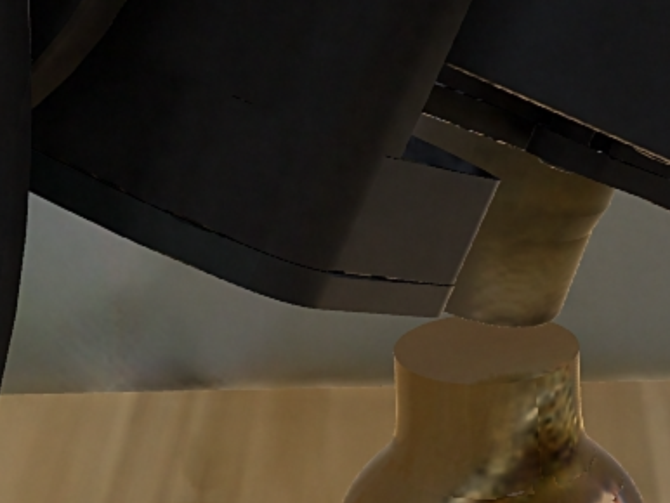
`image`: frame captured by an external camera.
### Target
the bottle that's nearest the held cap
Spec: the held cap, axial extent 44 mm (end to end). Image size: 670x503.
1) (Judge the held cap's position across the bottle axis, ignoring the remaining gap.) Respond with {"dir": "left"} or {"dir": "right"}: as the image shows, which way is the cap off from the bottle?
{"dir": "left"}
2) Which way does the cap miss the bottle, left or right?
left
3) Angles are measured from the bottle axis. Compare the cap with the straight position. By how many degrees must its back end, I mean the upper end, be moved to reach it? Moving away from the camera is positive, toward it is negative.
+2°
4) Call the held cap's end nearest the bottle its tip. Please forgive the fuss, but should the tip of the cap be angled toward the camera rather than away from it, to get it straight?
Yes
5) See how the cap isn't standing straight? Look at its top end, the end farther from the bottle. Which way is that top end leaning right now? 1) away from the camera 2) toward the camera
2
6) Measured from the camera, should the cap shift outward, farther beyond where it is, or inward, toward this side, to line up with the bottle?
Outward
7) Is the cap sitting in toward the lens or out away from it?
in
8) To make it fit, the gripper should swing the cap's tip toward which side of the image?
Right
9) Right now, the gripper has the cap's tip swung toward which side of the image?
Left
